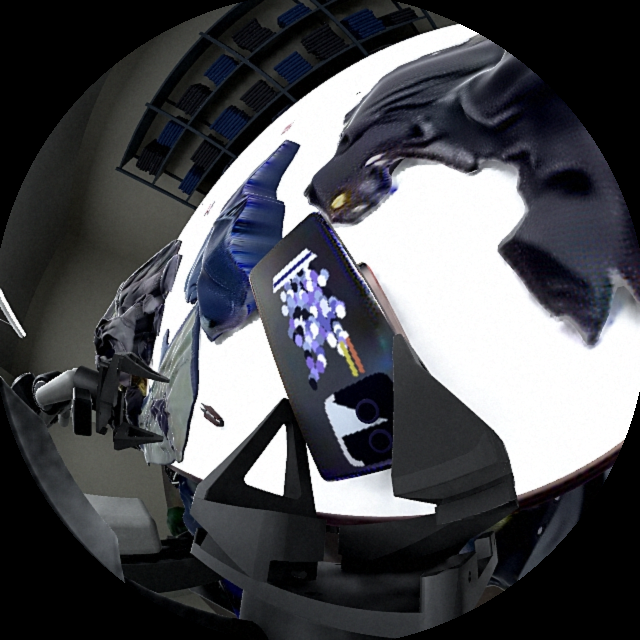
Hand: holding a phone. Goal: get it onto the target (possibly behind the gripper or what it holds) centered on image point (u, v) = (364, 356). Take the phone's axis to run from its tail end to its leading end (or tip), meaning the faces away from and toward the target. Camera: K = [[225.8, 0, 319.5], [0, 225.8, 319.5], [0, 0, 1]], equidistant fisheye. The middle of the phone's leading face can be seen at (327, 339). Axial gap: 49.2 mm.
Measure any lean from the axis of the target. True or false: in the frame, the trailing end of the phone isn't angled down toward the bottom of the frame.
False
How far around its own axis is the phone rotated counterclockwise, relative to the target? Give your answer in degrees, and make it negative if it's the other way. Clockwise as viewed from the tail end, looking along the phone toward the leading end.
1
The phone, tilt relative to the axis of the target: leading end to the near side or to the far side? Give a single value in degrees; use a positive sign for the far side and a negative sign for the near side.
8
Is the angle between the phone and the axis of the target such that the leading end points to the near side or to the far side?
far side
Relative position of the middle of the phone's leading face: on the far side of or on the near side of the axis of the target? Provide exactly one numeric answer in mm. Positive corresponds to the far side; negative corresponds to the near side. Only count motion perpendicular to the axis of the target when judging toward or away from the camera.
-0.1
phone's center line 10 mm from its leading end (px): (318, 338)
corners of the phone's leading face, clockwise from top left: (255, 276), (323, 212), (450, 441), (330, 478)
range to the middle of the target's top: 17.5 cm
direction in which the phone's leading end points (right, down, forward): [0.56, 0.13, 0.82]
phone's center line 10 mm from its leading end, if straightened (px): (317, 335)
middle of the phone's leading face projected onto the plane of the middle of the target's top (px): (366, 352)
